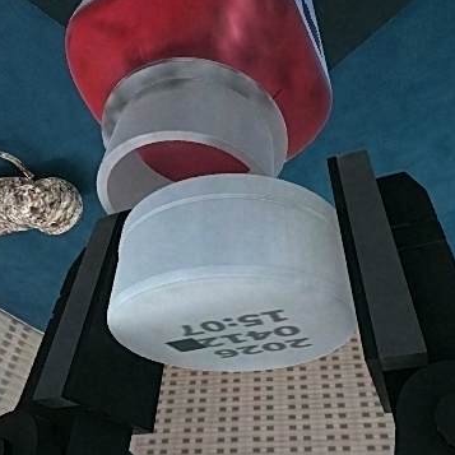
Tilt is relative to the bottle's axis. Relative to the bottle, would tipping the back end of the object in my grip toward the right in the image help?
No
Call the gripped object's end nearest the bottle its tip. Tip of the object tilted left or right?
Left
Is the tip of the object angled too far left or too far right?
Too far left
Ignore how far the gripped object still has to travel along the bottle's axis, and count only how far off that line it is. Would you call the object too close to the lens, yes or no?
No
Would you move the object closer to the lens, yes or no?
Yes
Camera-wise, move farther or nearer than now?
Nearer
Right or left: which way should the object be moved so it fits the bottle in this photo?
left
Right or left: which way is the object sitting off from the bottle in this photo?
right
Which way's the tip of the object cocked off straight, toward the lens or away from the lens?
Toward
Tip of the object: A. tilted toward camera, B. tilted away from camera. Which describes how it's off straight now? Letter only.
A
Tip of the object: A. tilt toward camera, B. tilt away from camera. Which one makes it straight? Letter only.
B
